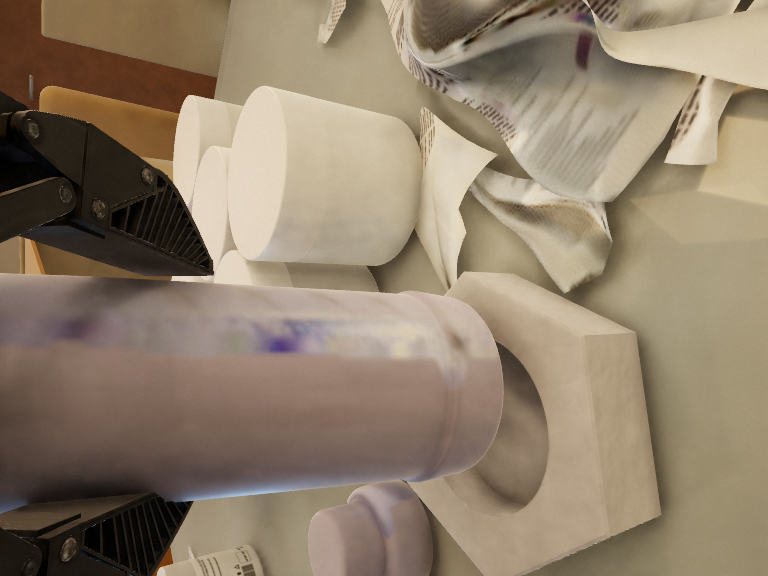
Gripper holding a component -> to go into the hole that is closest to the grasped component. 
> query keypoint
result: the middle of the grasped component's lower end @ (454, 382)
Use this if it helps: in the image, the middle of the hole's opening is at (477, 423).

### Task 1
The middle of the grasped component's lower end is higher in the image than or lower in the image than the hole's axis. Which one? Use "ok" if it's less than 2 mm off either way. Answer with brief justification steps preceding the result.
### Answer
Leading end at (454, 382), hole at (477, 423)
Gap along the axis ≈ 11.1 mm
Pushed straight in, it lands at (473, 380)
Its miss has a component of 43.0 px up in the image
Scale that way ≈ 2.34 px/mm
Offset = 43.0 / 2.34 = 18.4 mm
Final answer: higher
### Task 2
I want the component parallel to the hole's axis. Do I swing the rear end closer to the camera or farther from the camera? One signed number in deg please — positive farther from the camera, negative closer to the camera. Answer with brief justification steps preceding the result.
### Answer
Leading end at (454, 382)
50 mm back along its center line: (346, 384)
If it were straight, that would be at (353, 393)
The difference has a component of 6.1 px farther from the camera
At about 1.29 px/mm, that's 6.1 / 1.29 = 4.7 mm
Its rear end leans asin(4.7 / 50) = 5° that way, so its leading end points closer to the camera
Final answer: -5
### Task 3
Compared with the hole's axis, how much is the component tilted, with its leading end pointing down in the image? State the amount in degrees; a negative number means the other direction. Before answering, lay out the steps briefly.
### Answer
Leading end at (454, 382)
50 mm back along its center line: (346, 384)
If it were straight, that would be at (353, 393)
The difference has a component of 10.7 px up in the image
At about 2.66 px/mm, that's 10.7 / 2.66 = 4.0 mm
Its rear end leans asin(4.0 / 50) = 5° that way, so its leading end points down in the image
Final answer: 5
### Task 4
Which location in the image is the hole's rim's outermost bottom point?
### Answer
(493, 516)
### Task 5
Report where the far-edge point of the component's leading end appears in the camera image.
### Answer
(414, 391)
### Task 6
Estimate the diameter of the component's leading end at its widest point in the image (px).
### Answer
162 px
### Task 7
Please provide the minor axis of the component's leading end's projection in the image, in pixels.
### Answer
92 px
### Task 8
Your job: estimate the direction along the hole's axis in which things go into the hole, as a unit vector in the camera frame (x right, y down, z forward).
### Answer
[0.84, 0.02, 0.55]
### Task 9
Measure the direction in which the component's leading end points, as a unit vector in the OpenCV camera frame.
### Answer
[0.89, 0.07, 0.45]
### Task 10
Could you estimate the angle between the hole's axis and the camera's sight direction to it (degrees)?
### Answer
48°
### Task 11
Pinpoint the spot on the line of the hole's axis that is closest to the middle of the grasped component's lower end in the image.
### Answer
(458, 426)
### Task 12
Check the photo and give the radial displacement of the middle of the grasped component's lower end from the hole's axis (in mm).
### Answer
18.5 mm
